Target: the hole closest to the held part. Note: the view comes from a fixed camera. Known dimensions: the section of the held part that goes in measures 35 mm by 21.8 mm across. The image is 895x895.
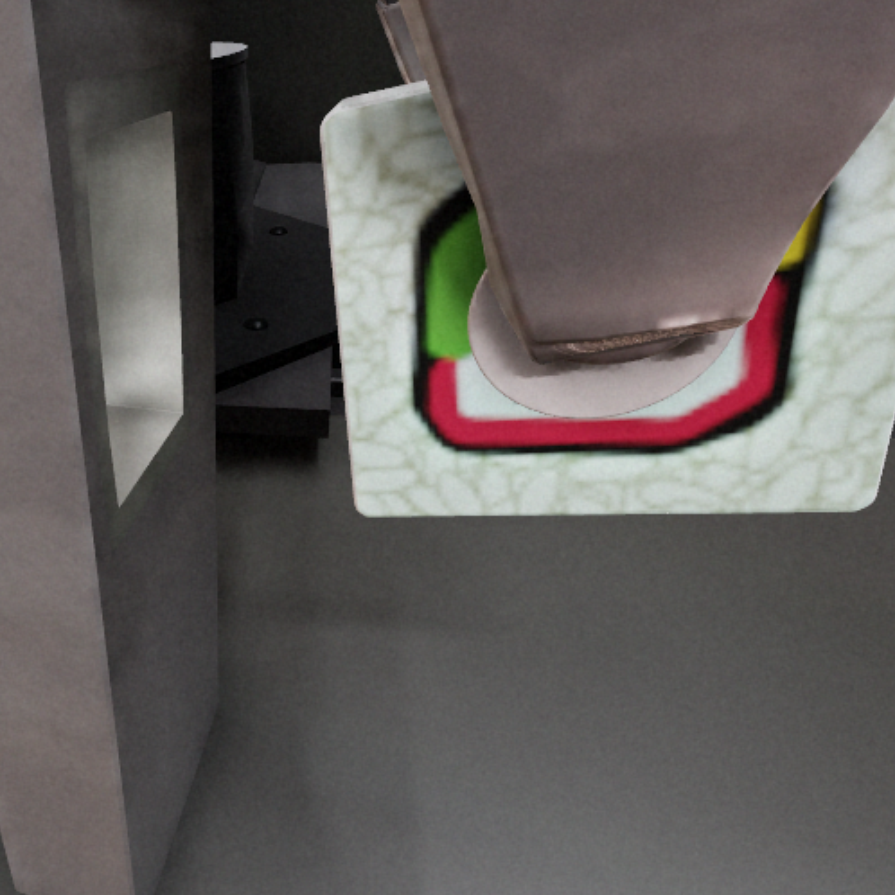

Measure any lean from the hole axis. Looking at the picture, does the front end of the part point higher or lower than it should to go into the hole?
lower

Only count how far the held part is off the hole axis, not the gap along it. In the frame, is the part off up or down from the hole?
up

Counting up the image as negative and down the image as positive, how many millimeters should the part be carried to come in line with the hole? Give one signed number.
+2 mm

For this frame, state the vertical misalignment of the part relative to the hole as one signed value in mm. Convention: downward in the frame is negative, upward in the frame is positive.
+2 mm

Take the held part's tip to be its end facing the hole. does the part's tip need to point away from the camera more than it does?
yes

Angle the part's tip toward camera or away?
away
